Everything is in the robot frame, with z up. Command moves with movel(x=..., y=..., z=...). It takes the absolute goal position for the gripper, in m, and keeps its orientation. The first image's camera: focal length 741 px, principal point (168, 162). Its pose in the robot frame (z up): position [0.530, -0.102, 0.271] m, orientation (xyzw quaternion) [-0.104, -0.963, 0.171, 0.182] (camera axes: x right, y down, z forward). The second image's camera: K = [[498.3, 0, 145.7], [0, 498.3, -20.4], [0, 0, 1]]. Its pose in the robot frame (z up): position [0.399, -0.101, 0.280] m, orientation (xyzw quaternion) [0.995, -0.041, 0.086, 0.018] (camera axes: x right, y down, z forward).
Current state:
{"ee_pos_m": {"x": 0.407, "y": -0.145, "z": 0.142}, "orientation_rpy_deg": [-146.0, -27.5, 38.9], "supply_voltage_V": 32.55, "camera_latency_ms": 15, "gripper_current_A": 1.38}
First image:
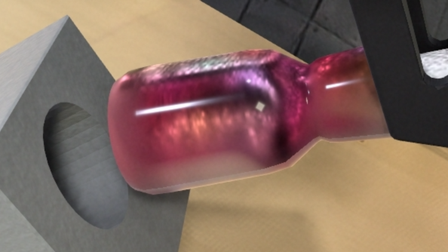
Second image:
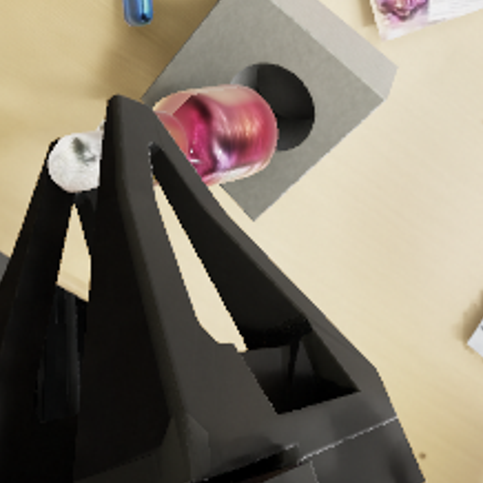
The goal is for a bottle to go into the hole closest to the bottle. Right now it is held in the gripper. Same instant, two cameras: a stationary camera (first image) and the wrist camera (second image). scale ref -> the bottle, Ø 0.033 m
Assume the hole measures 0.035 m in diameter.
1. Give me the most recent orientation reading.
[-146.0, -27.5, 38.9]
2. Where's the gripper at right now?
{"x": 0.407, "y": -0.145, "z": 0.142}
